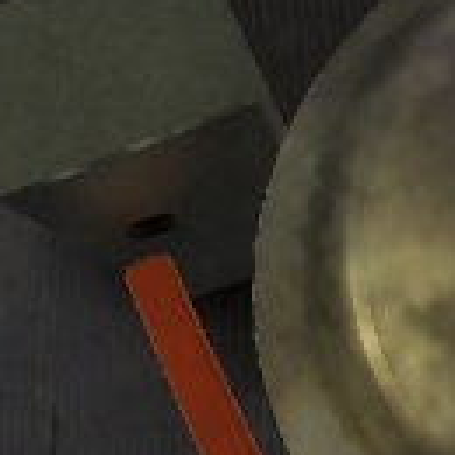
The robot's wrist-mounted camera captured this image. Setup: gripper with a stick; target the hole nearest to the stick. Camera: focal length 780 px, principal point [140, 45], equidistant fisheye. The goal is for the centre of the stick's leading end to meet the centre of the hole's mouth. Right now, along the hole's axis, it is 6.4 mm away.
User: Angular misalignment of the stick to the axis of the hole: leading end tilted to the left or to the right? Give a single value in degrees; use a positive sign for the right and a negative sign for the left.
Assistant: -7
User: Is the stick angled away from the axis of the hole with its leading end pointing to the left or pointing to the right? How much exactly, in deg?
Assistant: 7 degrees left
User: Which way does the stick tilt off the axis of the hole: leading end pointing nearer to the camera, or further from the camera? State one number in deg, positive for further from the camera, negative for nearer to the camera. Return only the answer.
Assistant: +4
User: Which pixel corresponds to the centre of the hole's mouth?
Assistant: [151, 226]
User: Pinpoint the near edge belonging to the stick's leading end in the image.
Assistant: [144, 258]
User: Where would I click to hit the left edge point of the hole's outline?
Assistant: [121, 235]
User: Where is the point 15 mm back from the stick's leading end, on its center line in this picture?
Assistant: [182, 347]
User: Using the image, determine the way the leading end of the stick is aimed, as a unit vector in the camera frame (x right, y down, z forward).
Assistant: [-0.37, -0.74, 0.57]
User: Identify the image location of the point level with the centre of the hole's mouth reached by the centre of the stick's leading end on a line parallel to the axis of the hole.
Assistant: [137, 231]
